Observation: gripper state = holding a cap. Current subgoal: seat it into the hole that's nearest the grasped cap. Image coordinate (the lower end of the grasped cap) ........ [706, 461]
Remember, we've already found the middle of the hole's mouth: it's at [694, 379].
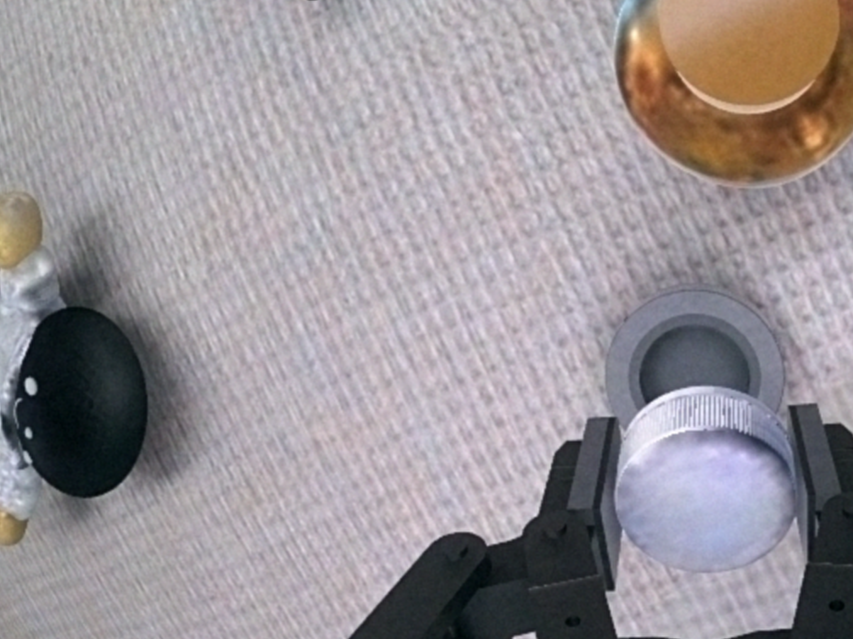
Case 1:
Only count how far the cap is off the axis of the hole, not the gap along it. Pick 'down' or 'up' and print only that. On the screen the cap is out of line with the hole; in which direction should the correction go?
down

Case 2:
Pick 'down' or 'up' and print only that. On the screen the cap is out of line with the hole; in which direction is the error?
up
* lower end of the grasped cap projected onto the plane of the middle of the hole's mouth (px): [710, 346]
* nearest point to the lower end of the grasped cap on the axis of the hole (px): [680, 511]

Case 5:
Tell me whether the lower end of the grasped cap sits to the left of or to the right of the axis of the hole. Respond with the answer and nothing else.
right

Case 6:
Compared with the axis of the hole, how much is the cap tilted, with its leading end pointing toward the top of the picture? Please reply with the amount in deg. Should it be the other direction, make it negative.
13
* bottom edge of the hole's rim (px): [694, 431]

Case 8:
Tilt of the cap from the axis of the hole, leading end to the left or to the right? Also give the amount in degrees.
0°

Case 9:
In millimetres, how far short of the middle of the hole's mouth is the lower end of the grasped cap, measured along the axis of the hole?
Unclear from nearly end-on: roughly 106 to 139 mm. A side view would settle it.
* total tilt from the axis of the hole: 13°
